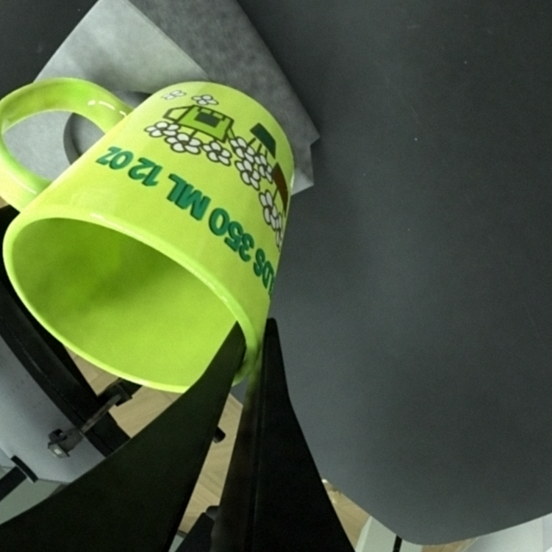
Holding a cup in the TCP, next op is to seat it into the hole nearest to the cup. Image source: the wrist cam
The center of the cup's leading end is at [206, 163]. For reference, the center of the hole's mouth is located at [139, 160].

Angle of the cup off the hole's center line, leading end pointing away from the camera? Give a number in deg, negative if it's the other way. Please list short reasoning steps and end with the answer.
If it were straight, the cup would be seen about 45° from end-on
It's seen about 35° from end-on
Its back end leans 45 - 35 = 10° closer to the camera, so its leading end points farther from the camera
Answer: 10
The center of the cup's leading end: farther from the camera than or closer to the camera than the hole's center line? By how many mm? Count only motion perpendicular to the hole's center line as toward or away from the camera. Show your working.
Leading end at [206, 163], hole at [139, 160]
Gap along the axis ≈ 11.2 mm
Pushed straight in, it lands at [209, 148]
Its miss has a component of 29.8 px closer to the camera
Scale that way ≈ 1.37 px/mm
Offset = 29.8 / 1.37 = 21.8 mm
Answer: closer, 21.8 mm
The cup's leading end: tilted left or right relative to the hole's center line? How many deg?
right, 13°
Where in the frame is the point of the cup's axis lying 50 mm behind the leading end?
[169, 229]
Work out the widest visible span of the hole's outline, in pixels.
164 px
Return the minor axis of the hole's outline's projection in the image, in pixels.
115 px
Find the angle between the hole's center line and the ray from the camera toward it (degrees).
47°
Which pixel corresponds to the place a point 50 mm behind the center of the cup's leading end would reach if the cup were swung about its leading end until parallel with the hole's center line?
[191, 251]
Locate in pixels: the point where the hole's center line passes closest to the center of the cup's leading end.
[134, 175]
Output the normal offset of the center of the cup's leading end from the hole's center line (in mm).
39.9 mm
